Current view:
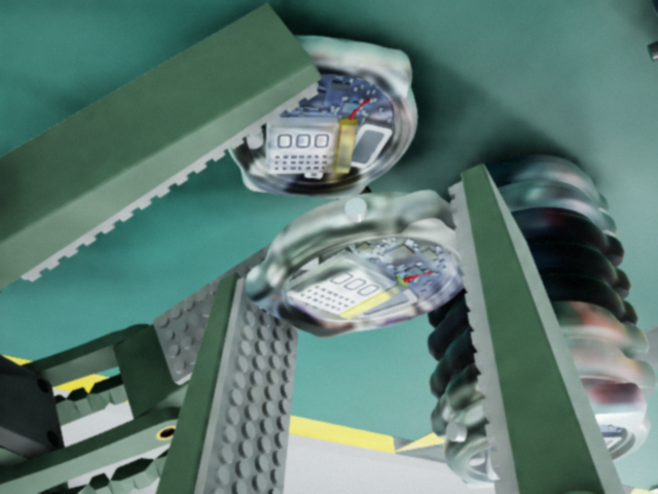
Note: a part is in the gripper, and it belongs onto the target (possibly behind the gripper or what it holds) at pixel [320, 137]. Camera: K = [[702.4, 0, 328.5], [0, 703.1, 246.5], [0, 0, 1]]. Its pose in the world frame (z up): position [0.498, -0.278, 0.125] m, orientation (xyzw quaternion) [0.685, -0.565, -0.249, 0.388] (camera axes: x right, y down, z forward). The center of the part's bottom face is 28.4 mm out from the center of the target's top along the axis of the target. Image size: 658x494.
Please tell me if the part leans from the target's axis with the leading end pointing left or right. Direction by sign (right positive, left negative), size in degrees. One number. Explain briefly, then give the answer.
Leading end at (365, 249)
10 mm back along its center line: (372, 290)
If it were straight, that would be at (371, 288)
The difference has a component of 1.7 px right
At about 4.81 px/mm, that's 1.7 / 4.81 = 0.4 mm
Its rear end leans asin(0.4 / 10) = 2° that way, so its leading end points left
Final answer: -2
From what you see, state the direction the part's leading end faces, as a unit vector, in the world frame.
[0.04, 0.05, -1.00]
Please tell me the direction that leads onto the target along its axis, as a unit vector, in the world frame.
[0.00, 0.00, -1.00]
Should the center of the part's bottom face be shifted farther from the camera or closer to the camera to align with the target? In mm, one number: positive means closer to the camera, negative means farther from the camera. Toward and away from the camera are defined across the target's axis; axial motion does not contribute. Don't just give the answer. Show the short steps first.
Leading end at (365, 249), target at (320, 137)
Gap along the axis ≈ 28.4 mm
Pushed straight on, it lands at (350, 152)
Its miss has a component of 19.3 px farther from the camera
Scale that way ≈ 2.94 px/mm
Offset = 19.3 / 2.94 = 6.6 mm
Final answer: 6.6
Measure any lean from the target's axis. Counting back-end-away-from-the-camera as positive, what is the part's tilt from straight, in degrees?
3 degrees
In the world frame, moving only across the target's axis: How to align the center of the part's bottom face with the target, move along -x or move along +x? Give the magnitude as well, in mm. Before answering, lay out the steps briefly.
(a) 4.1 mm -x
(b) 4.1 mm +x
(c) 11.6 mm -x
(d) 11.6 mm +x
Move right ≈ -6.3 mm, along [0.34, -0.94, 0.00]
Move farther from the camera ≈ -6.6 mm, along [-0.94, -0.34, 0.00]
x: -6.3 × 0.34 + -6.6 × -0.94 = 4.1 mm
Final answer: b
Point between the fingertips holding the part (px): (368, 264)
